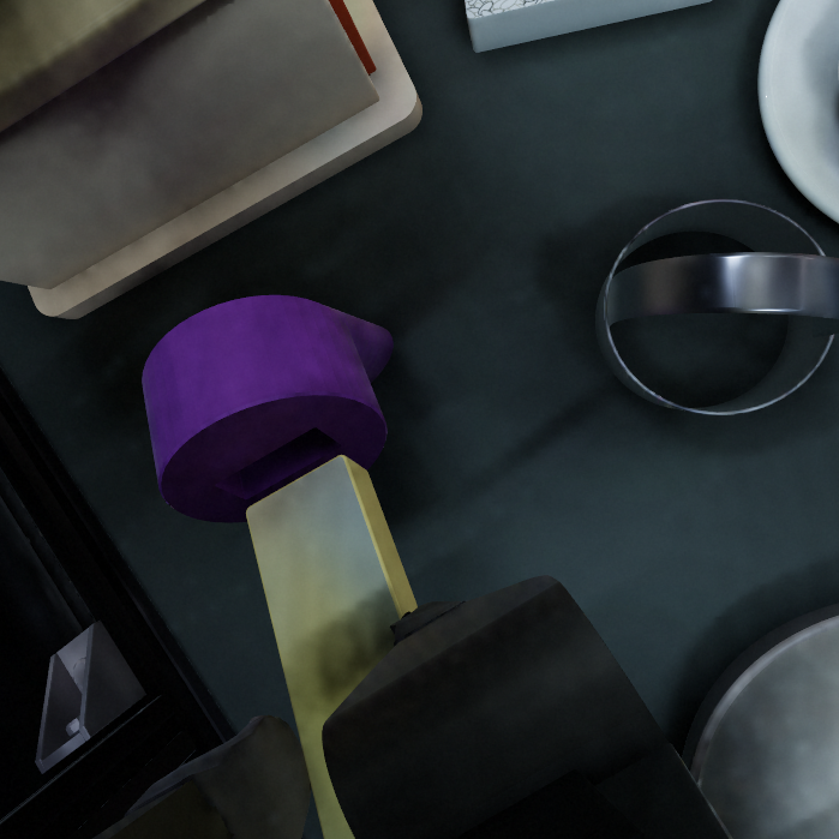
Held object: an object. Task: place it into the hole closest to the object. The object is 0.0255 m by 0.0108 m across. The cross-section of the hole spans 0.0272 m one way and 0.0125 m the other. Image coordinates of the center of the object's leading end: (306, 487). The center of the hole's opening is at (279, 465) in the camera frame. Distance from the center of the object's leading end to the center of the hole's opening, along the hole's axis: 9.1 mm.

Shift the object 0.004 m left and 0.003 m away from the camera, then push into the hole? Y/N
Yes. It's already straight, so go ahead.

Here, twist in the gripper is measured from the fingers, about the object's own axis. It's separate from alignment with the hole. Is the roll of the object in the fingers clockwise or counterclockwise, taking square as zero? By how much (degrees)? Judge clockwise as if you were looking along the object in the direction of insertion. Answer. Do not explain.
counterclockwise, 5°

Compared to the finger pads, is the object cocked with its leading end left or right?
right

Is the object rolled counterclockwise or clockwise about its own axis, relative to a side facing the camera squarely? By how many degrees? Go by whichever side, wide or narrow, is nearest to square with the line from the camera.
counterclockwise, 24°

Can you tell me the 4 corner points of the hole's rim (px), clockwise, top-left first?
(213, 485), (315, 426), (342, 445), (246, 500)

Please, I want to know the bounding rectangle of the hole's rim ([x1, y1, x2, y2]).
[213, 426, 342, 500]

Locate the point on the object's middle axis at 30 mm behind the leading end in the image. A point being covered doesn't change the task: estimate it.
(347, 622)

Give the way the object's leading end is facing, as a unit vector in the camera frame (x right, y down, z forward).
[-0.33, -0.76, 0.56]

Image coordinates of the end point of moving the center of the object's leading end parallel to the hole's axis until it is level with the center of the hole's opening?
(295, 452)

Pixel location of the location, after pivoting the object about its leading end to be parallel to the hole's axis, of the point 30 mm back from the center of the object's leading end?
(346, 623)

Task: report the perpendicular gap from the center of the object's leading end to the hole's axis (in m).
0.005 m
